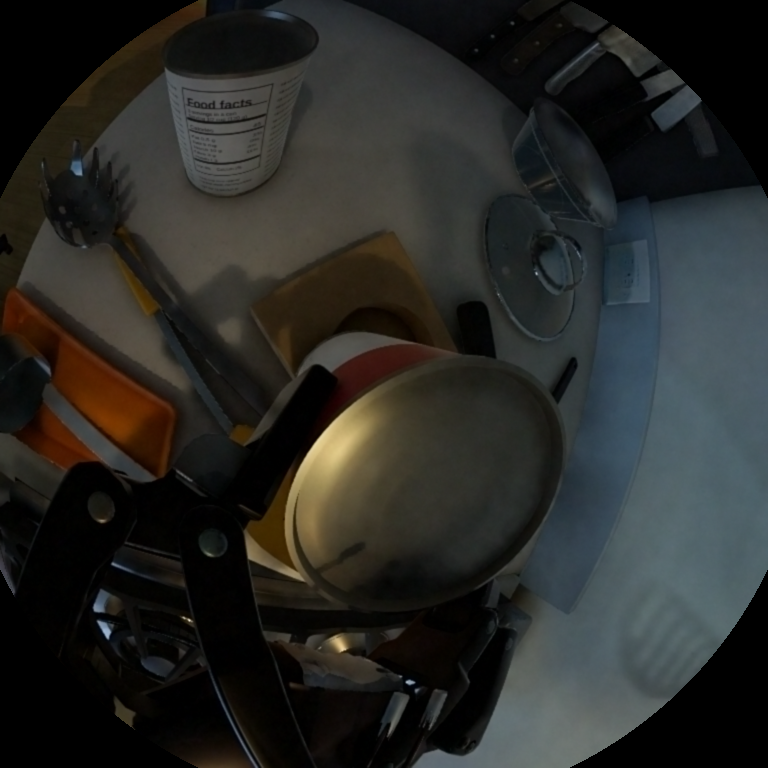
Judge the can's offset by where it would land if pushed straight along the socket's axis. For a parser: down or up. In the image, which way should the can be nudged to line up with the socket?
up
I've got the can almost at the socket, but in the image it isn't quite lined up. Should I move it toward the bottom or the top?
top
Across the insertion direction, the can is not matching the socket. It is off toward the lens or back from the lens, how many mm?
Toward the lens, 19 mm.
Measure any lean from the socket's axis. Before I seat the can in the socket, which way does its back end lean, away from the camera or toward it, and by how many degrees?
Toward the camera, by 7 degrees.
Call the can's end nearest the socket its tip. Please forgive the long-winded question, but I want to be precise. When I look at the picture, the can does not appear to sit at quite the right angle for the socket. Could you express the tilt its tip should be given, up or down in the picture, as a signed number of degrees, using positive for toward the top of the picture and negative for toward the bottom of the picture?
-9°
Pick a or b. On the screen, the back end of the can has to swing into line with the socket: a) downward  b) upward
b
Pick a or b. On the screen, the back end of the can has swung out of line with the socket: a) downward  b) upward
a
